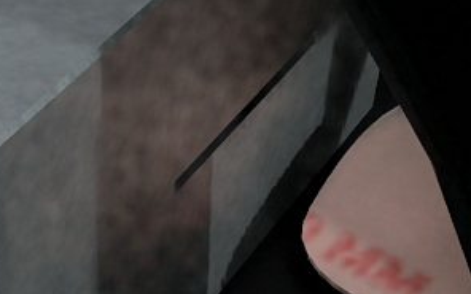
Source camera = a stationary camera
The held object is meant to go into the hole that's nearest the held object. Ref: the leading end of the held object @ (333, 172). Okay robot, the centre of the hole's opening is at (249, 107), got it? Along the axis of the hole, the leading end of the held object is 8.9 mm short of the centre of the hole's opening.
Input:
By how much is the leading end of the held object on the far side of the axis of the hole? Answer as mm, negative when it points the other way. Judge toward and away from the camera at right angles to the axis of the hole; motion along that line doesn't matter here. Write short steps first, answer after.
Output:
Leading end at (333, 172), hole at (249, 107)
Gap along the axis ≈ 8.9 mm
Pushed straight in, it lands at (281, 153)
Its miss has a component of 46.8 px away from the camera
Scale that way ≈ 2.08 px/mm
Offset = 46.8 / 2.08 = 22.5 mm
Final answer: 22.5
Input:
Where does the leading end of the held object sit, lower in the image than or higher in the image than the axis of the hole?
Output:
Lower
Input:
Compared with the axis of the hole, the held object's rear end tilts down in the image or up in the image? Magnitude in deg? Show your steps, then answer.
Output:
Leading end at (333, 172)
10 mm back along its center line: (393, 194)
If it were straight, that would be at (394, 195)
The difference has a component of 1.2 px up in the image
At about 6.6 px/mm, that's 1.2 / 6.6 = 0.2 mm
Its rear end leans asin(0.2 / 10) = 1° that way, so its leading end points down in the image
Final answer: Up, 1°
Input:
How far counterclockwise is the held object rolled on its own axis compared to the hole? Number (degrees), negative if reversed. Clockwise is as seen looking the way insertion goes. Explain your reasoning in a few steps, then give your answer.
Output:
Across its leading end, its midline runs from (293, 230) to (371, 117)
Matched to the hole, that would run from (293, 217) to (370, 131)
So it's rolled about 14° counterclockwise
Final answer: 14
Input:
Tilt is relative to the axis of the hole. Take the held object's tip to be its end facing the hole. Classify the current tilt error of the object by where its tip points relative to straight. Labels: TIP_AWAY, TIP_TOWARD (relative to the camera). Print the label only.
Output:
TIP_AWAY
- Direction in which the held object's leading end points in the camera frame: [-0.77, -0.36, 0.53]
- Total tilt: 4°
